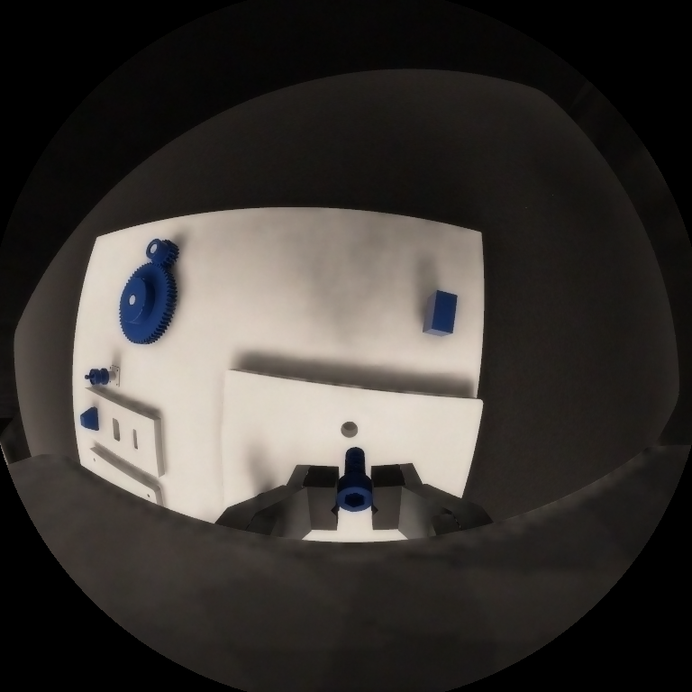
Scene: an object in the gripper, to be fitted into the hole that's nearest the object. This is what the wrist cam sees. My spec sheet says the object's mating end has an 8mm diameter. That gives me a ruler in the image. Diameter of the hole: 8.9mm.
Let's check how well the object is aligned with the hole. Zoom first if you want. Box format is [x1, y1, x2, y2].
[290, 390, 410, 510]
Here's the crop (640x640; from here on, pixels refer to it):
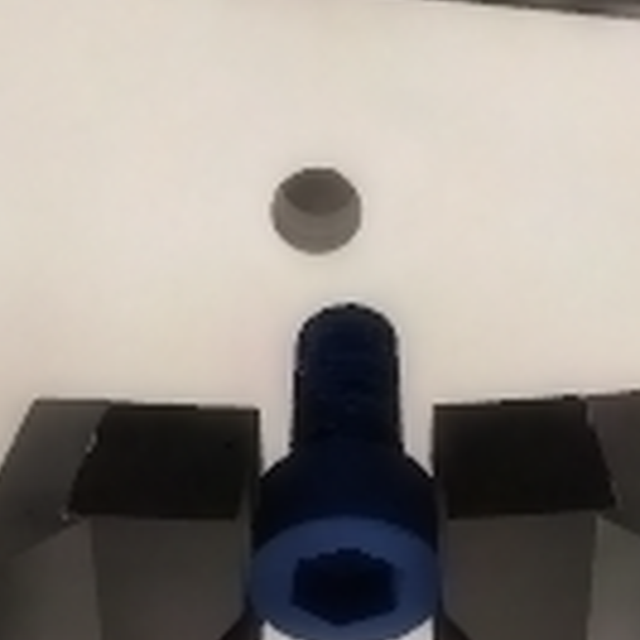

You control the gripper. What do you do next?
Swing the object's back end 13° toward the viewer, pivoting on its leading end. Shift the object 3.2 mm to the left and 2.5 mm toward the viewer. Then push it straight in.
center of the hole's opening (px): [316, 211]
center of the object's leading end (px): [346, 340]
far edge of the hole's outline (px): [314, 253]
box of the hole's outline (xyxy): [271, 168, 361, 253]
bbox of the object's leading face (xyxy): [296, 299, 397, 380]
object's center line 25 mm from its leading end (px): [346, 553]
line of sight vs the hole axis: 16°
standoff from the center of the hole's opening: 28.8 mm
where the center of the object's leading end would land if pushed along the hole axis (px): [347, 236]
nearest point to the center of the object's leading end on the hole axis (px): [308, 310]
